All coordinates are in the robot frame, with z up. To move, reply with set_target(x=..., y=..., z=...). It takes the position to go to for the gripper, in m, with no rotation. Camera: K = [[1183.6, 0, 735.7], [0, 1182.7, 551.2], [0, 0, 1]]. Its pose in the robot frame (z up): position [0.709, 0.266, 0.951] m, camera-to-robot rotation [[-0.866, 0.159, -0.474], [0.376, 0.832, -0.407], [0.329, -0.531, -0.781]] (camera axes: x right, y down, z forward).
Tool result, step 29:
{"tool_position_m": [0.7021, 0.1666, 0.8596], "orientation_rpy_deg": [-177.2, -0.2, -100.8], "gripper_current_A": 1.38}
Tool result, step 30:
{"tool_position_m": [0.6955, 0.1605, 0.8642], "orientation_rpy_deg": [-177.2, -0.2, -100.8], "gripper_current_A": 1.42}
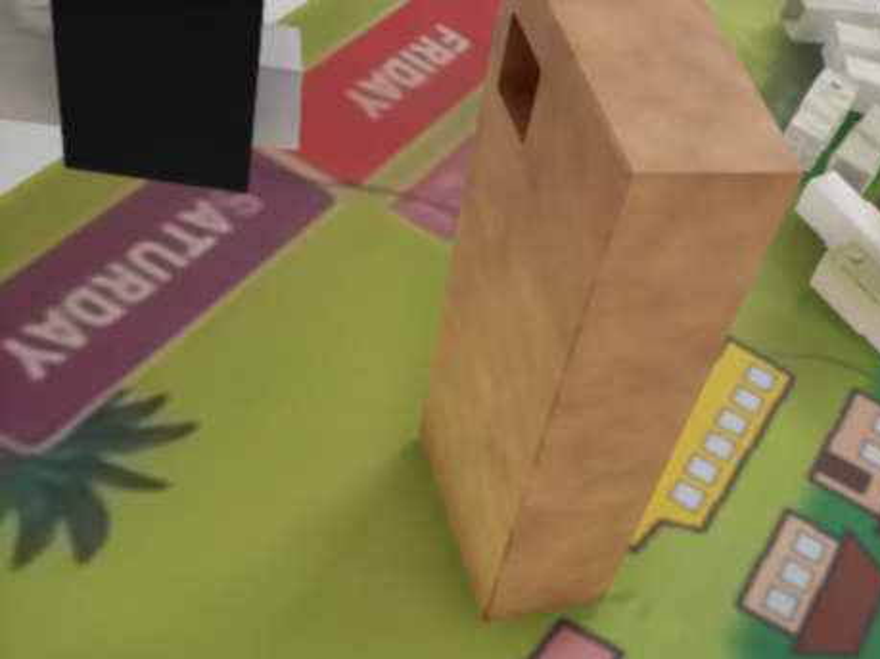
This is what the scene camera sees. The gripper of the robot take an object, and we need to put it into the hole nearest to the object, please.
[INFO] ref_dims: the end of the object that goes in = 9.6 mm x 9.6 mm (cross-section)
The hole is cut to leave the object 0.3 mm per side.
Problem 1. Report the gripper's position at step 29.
[0.7021, 0.1666, 0.8596]
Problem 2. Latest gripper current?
1.42 A
